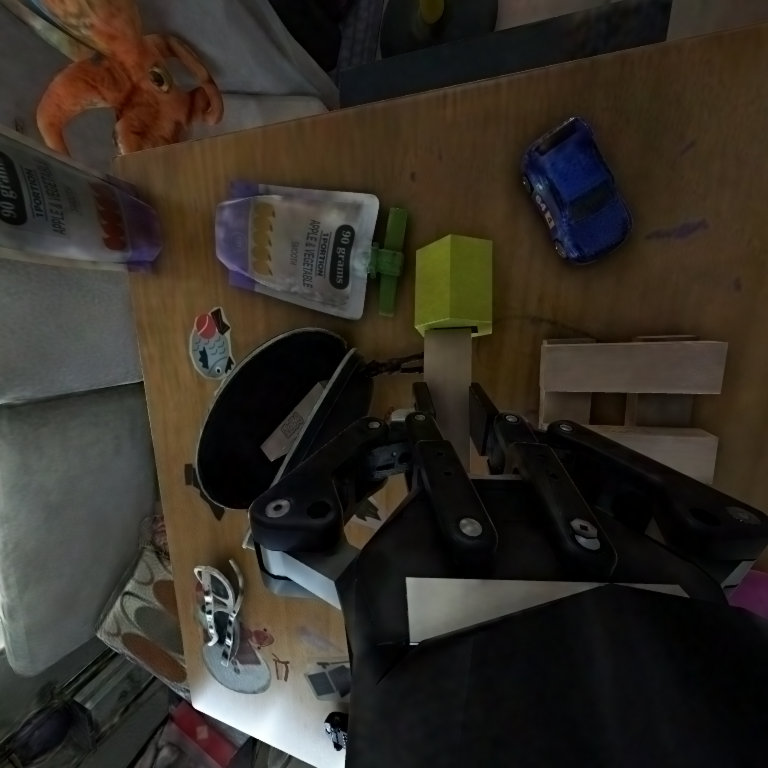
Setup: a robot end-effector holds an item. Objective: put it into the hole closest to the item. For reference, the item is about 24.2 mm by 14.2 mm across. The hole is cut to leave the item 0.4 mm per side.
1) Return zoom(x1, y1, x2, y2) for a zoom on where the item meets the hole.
zoom(360, 270, 550, 460)
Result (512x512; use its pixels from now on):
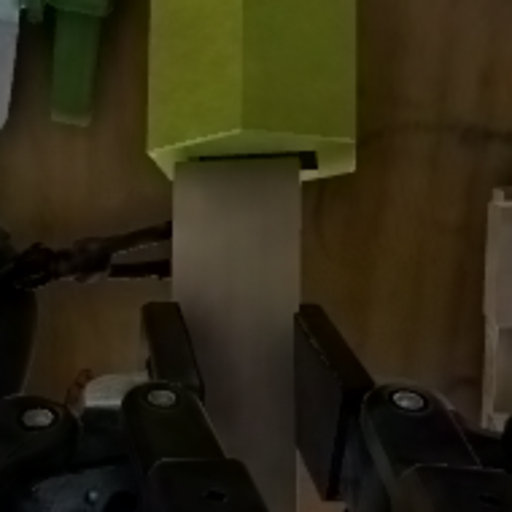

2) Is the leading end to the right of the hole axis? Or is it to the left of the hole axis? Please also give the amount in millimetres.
3 mm left

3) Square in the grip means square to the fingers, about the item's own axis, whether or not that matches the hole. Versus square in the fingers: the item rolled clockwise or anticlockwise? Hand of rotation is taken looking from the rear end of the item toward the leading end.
anticlockwise

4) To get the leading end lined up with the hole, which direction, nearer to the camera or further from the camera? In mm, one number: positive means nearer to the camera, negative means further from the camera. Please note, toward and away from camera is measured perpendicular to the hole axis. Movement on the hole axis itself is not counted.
-3
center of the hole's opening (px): x=253, y=163
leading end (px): x=238, y=167
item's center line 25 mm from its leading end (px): x=236, y=290
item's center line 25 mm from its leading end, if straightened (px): x=236, y=290
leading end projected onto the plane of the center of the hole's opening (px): x=238, y=160
